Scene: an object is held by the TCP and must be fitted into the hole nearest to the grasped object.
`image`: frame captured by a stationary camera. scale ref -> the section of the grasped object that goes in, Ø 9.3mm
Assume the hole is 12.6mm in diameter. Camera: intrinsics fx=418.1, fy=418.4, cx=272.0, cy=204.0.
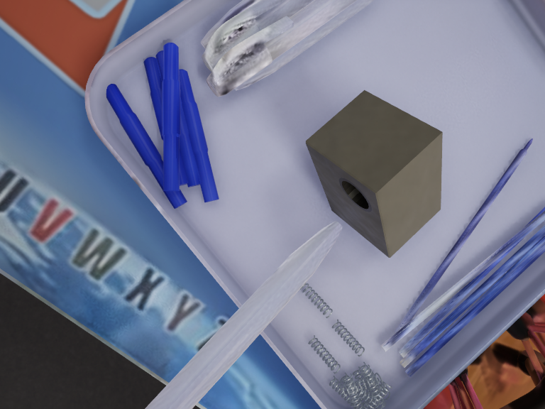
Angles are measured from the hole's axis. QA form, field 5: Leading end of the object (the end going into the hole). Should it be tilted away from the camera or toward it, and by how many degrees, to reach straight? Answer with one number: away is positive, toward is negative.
-5°

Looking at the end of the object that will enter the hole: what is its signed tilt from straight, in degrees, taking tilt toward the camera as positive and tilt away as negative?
-5°

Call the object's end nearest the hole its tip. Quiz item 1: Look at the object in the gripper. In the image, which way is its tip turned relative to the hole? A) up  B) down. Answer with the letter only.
A

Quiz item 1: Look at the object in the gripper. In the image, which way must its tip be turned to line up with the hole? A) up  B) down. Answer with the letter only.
B

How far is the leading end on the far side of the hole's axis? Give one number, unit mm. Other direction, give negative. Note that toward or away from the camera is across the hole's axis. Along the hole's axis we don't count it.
-3.4

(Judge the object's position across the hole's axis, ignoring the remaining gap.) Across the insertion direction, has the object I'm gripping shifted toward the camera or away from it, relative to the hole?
It has shifted toward the camera.
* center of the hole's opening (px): (355,195)
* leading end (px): (338,224)
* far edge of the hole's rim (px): (351,198)
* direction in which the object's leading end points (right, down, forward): [0.69, -0.69, 0.23]
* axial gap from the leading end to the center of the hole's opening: 11.9 mm
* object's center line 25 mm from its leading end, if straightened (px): (282,276)
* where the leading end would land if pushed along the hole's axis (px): (364,200)
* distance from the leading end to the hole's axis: 4.9 mm
